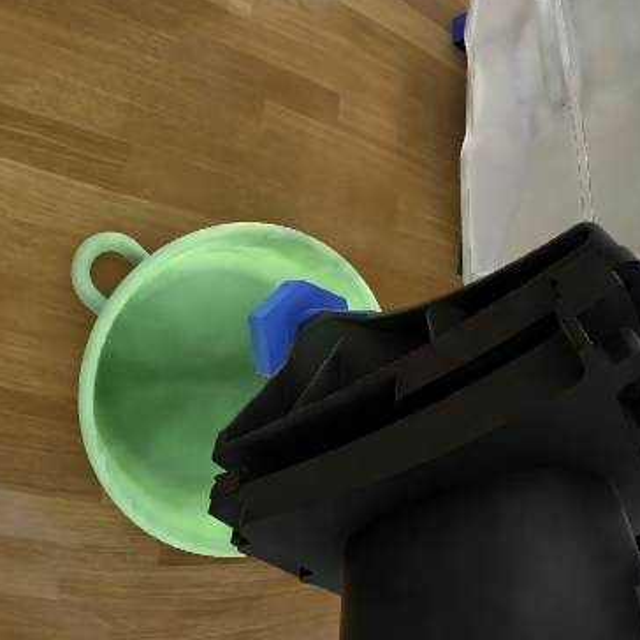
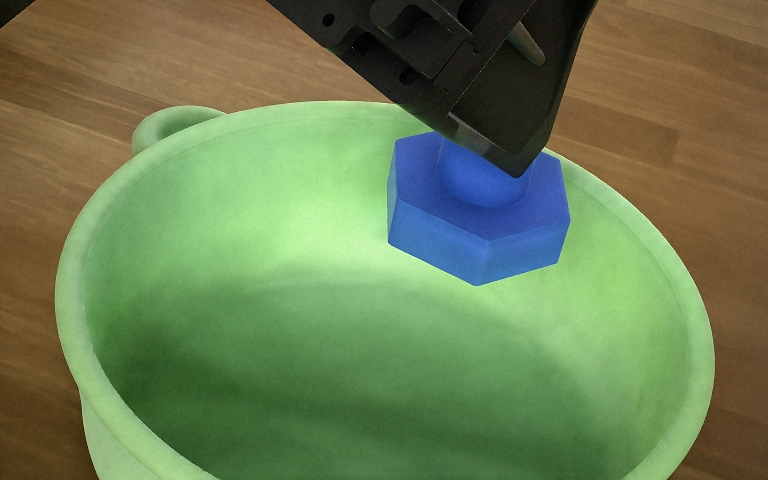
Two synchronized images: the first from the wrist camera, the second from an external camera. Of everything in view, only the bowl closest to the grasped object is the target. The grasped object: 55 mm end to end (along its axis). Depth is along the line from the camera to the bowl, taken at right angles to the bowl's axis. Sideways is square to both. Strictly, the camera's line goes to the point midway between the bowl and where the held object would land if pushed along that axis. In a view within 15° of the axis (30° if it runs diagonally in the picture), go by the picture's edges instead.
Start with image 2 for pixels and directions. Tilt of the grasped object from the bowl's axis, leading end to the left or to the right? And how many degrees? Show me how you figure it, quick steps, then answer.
Leading end at (470, 223)
10 mm back along its center line: (478, 192)
If it were straight, that would be at (477, 192)
The difference has a component of 0.5 px to the right
At about 4.05 px/mm, that's 0.5 / 4.05 = 0.1 mm
Its back end leans asin(0.1 / 10) = 1° that way, so its leading end points to the left
=> left, 1°

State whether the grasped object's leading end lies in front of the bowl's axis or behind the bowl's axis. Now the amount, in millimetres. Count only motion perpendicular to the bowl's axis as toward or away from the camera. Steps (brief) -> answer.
Image 2: leading end at (470, 223), bowl at (390, 283)
Image 1: leading end at (293, 334), bowl at (261, 400)
Let g be the gap along the axis, d the offset away from image 2's camera, and s the offset to the right in image 2
s ≈ 16.0 mm
In image 2 it looks 18.7 mm out along the axis: 0.76 g + 0.65 d - 0.02 s = 18.7
In image 1 it looks -32.6 mm across the axis (down is positive): -0.89 d - 0.45 s = -32.6
Solving: g = 0.6 mm, d = 28.5 mm
=> behind, 28.5 mm
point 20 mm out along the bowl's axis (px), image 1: (284, 410)
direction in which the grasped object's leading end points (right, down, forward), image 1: [-0.52, 0.15, 0.84]
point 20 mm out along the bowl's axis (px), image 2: (402, 218)
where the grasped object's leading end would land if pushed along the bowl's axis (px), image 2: (469, 225)
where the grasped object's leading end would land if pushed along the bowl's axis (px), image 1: (293, 334)

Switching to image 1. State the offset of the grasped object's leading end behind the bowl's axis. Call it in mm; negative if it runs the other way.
+6.7

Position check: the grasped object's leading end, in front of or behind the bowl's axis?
behind
